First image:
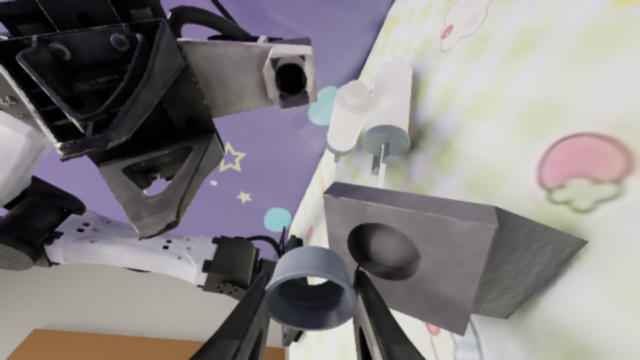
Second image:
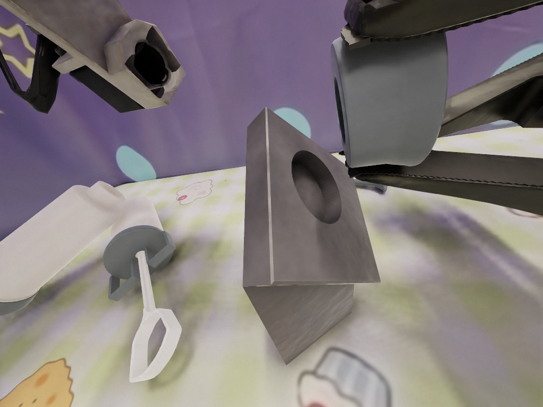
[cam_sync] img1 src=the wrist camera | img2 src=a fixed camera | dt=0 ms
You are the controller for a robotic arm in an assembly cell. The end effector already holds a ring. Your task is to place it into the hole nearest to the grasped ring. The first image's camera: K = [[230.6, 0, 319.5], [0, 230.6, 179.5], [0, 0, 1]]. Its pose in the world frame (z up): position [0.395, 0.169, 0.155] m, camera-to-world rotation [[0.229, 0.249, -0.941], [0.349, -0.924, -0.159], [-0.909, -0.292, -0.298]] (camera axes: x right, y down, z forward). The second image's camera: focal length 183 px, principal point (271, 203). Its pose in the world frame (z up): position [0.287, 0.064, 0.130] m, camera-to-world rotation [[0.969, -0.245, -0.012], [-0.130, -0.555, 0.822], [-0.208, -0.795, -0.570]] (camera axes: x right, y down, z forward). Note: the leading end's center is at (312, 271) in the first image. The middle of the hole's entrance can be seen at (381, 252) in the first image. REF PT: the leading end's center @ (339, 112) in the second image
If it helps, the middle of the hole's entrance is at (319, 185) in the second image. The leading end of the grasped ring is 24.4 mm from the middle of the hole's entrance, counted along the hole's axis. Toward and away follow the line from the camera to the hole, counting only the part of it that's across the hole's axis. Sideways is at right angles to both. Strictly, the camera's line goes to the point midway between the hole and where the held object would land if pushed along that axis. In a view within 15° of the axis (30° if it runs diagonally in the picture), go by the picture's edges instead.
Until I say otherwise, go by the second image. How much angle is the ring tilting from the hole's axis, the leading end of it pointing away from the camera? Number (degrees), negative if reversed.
-20
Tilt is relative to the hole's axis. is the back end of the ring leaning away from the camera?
yes
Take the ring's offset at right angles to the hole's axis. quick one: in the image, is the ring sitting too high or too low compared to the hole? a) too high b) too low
a
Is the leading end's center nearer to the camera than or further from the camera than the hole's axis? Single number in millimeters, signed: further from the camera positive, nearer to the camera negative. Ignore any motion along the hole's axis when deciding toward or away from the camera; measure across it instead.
-15.9
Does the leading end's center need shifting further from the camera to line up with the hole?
yes
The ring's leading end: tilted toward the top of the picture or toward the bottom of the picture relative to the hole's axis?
up
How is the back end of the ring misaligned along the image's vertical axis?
Tilted down
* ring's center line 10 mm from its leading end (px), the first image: (310, 292)
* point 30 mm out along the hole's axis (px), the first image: (359, 308)
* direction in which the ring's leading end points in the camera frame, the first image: [0.02, -0.49, 0.87]
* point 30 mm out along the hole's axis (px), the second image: (396, 147)
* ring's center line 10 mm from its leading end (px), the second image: (381, 99)
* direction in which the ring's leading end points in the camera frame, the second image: [-0.92, 0.16, 0.35]
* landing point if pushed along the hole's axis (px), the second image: (279, 158)
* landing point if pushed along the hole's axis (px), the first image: (335, 235)
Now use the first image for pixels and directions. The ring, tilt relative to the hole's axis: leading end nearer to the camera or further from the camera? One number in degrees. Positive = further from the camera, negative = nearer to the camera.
8
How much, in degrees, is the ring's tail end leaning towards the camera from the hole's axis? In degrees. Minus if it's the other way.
8
